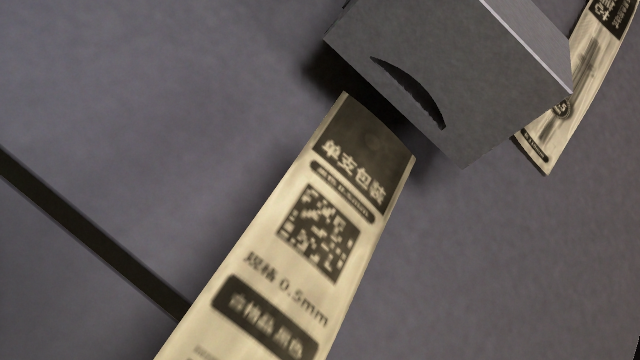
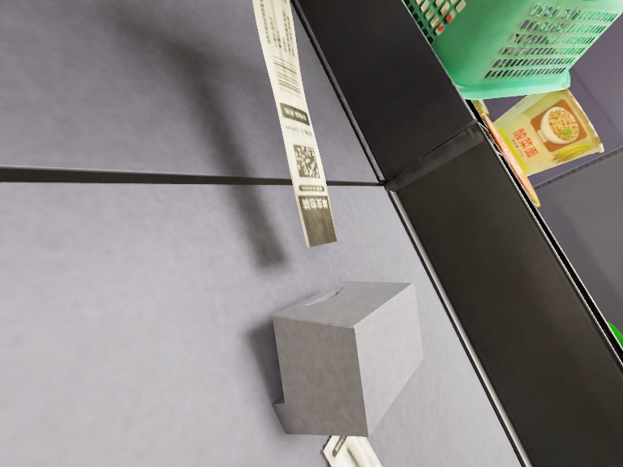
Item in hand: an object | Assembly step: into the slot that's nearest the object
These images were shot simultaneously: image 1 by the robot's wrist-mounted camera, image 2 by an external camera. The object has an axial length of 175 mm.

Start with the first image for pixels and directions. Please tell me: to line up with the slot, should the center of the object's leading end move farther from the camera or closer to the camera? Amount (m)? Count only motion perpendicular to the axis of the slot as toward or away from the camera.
farther, 0.0004 m
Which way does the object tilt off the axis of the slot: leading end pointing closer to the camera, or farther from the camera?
closer
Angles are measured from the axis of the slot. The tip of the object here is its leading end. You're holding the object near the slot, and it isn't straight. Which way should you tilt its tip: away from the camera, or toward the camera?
away
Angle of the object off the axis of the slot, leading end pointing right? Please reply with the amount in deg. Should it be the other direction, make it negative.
3
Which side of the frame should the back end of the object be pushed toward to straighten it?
Right
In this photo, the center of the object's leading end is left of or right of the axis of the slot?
left
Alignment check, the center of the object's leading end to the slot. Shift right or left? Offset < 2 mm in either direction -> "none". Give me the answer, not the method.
right
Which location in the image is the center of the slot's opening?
(412, 89)
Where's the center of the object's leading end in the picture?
(381, 124)
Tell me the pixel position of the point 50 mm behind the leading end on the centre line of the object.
(306, 257)
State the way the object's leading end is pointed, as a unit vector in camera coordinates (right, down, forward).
[0.37, -0.60, 0.71]
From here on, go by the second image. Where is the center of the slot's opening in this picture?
(329, 295)
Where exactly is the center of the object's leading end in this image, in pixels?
(324, 244)
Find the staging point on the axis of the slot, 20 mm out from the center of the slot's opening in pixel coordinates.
(323, 255)
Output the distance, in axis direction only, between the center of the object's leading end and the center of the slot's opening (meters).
0.0249 m
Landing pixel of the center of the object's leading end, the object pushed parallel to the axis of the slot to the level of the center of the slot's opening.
(331, 293)
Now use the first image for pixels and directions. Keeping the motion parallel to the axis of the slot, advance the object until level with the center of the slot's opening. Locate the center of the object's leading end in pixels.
(399, 82)
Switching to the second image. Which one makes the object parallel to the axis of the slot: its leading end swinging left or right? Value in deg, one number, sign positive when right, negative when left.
-4
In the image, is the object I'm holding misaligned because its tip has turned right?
Yes
